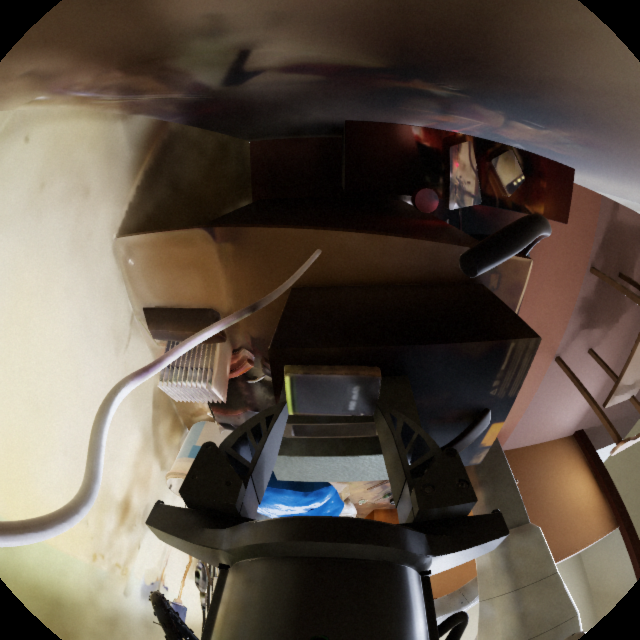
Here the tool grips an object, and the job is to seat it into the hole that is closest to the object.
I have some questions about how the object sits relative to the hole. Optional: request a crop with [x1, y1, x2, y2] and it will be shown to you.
[250, 330, 400, 480]
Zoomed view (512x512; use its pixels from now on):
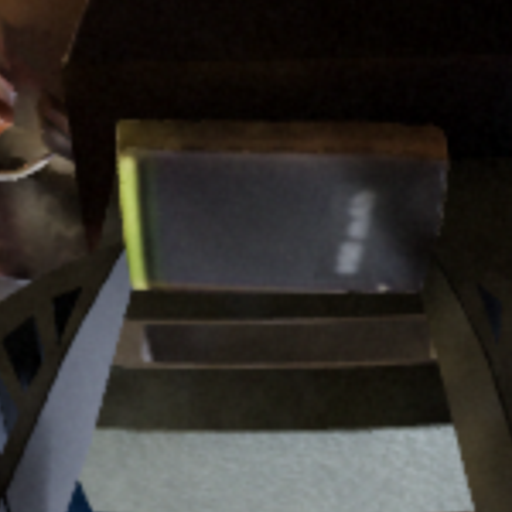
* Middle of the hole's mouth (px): (288, 343)
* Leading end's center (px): (281, 285)
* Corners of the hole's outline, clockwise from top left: (143, 323), (436, 317), (441, 357), (137, 363)
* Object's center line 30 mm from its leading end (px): (275, 170)
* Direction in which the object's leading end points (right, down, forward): [0.06, 0.86, 0.51]
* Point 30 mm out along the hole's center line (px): (280, 244)
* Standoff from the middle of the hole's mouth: 20.7 mm
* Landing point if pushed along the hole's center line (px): (286, 350)
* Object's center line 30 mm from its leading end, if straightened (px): (271, 168)
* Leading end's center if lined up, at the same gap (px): (282, 277)
